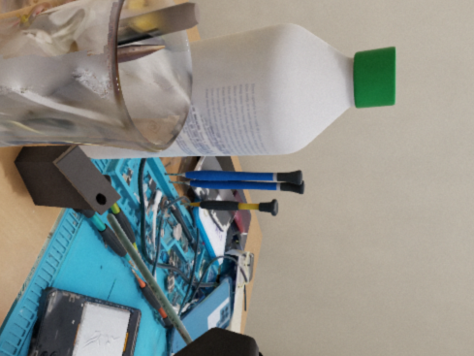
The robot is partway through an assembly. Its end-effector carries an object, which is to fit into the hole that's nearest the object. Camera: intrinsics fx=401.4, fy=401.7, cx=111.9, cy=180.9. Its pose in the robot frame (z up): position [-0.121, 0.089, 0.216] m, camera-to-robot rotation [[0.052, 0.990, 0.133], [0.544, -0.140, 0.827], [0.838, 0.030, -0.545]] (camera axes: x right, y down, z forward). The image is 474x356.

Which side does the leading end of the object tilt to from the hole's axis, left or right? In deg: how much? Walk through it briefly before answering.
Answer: Leading end at (109, 216)
50 mm back along its center line: (137, 261)
If it were straight, that would be at (135, 234)
The difference has a component of 2.9 px right
At about 2.18 px/mm, that's 2.9 / 2.18 = 1.3 mm
Its tail end leans asin(1.3 / 50) = 1° that way, so its leading end points left
So: Left, 1°

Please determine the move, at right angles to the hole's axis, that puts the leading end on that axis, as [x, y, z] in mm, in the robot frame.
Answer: [-6.0, 1.2, 0.8]

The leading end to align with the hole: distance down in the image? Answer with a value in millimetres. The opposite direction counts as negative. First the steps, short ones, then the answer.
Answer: Leading end at (109, 216), hole at (101, 199)
Gap along the axis ≈ 29.0 mm
Pushed straight in, it lands at (99, 208)
Its miss has a component of 9.6 px down in the image
Scale that way ≈ 1.58 px/mm
Offset = 9.6 / 1.58 = 6.1 mm
So: -6.1

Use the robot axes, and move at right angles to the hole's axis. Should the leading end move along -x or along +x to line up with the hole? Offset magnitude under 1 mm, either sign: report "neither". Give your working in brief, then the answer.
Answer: Move right ≈ 1.1 mm, along [0.06, 0.72, 0.69]
Move down in the image ≈ -6.1 mm, along [1.00, -0.07, -0.01]
x: 1.1 × 0.06 + -6.1 × 1.0 = -6.0 mm
So: -x

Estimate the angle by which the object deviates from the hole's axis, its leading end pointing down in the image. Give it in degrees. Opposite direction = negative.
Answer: -14

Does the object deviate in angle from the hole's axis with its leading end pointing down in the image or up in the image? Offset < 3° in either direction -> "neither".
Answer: Up

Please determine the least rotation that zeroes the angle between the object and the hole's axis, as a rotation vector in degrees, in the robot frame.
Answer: [1, -10, -10]
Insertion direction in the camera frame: [-0.23, -0.08, 0.97]
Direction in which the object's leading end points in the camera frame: [-0.25, -0.32, 0.91]
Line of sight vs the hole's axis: 14°
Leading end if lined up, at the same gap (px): (111, 205)
